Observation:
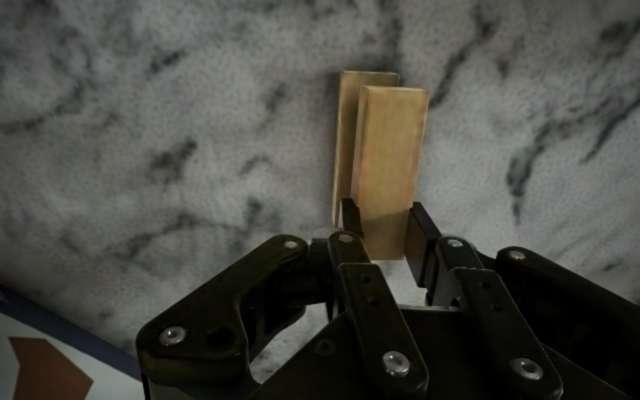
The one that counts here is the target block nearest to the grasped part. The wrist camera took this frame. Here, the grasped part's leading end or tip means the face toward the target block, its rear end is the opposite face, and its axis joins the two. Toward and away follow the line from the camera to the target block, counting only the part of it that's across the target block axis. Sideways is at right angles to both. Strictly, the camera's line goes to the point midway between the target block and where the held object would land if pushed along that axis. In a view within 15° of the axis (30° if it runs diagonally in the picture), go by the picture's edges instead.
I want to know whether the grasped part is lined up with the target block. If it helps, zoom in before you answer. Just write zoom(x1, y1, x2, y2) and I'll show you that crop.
zoom(180, 0, 530, 350)
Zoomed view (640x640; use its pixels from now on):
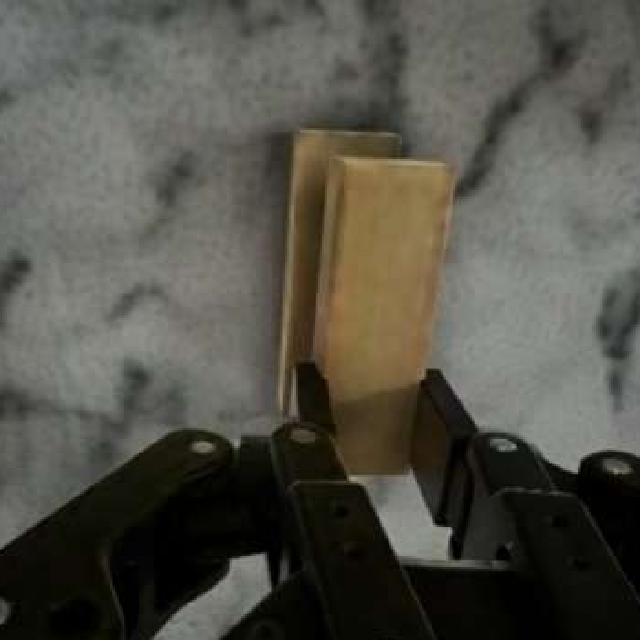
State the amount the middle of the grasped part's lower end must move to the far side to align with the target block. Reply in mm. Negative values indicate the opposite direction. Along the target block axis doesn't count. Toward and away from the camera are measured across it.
-6.9
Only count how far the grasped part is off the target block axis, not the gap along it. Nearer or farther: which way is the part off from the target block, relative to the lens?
Farther
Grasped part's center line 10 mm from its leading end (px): [374, 328]
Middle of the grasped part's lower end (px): [363, 315]
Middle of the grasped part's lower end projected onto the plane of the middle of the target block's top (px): [357, 305]
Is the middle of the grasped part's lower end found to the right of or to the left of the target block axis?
Right
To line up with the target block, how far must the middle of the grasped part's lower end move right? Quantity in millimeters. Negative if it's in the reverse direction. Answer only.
-2.2
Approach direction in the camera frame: [-0.04, -0.38, 0.92]
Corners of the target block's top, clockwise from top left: [296, 130], [403, 134], [371, 419], [280, 418]
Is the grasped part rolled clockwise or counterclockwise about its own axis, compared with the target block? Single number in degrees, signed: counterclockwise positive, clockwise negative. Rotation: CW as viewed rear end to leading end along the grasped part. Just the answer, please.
-1
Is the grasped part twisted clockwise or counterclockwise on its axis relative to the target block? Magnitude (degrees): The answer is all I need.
Clockwise, 1 degree
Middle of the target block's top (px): [337, 287]
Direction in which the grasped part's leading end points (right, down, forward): [-0.10, -0.37, 0.92]
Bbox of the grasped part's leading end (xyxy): [303, 155, 434, 448]
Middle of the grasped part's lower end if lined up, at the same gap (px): [342, 297]
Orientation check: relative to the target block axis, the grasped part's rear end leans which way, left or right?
Right
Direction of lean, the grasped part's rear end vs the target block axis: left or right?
Right
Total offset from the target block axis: 7.2 mm
